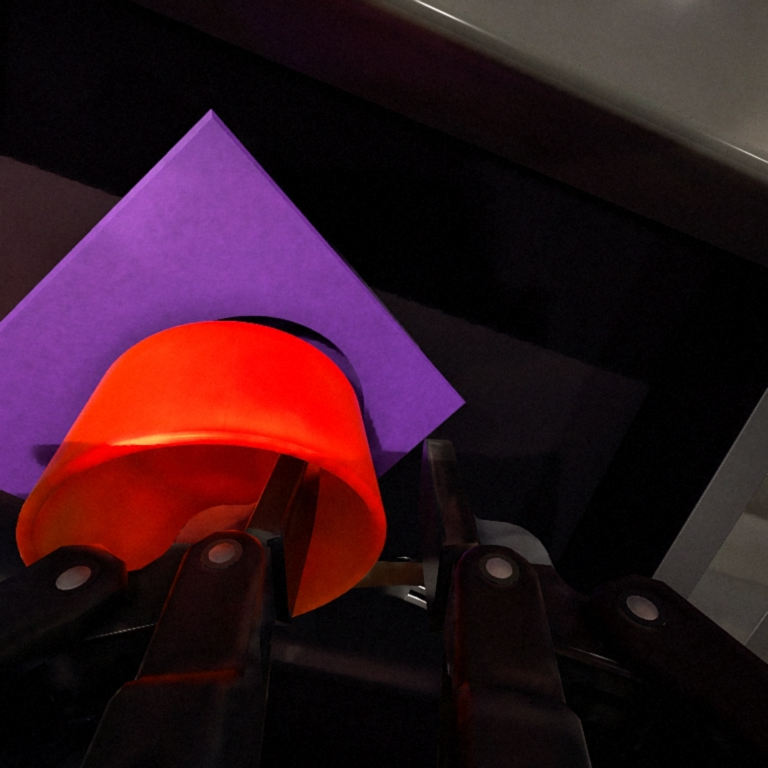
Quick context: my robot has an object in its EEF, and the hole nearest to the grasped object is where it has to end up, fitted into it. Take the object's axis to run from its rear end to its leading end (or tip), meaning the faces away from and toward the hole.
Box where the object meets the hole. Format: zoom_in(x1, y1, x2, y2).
zoom_in(40, 110, 500, 570)
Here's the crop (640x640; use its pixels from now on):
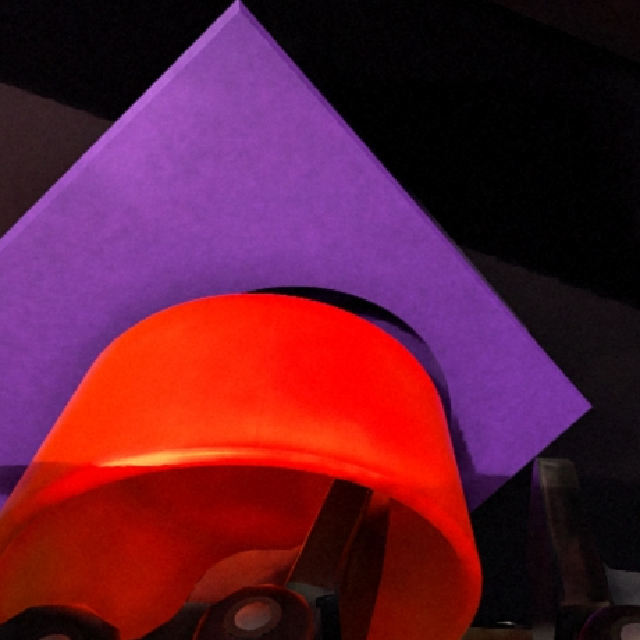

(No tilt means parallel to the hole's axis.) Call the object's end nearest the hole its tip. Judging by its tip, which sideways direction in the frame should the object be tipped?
Left

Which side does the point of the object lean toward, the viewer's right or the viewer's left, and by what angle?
The viewer's right, 9.0°

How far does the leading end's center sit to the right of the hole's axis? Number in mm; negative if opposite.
-3.6

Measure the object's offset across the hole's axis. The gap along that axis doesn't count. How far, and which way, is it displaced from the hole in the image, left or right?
3.6 mm left

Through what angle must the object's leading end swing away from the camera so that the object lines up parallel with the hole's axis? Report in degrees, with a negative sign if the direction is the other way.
10.4

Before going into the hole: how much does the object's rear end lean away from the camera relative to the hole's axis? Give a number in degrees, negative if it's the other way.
10.4

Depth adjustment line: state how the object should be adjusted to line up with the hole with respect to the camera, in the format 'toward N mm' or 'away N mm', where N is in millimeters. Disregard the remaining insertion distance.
away 7.4 mm
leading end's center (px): (275,433)
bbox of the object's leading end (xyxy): [87, 289, 441, 537]
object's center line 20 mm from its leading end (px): (262,529)
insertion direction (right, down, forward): [-0.32, -0.47, 0.83]
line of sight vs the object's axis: 43.8°
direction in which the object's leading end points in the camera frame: [-0.15, -0.63, 0.76]
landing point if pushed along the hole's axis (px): (272,407)
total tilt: 13.7°
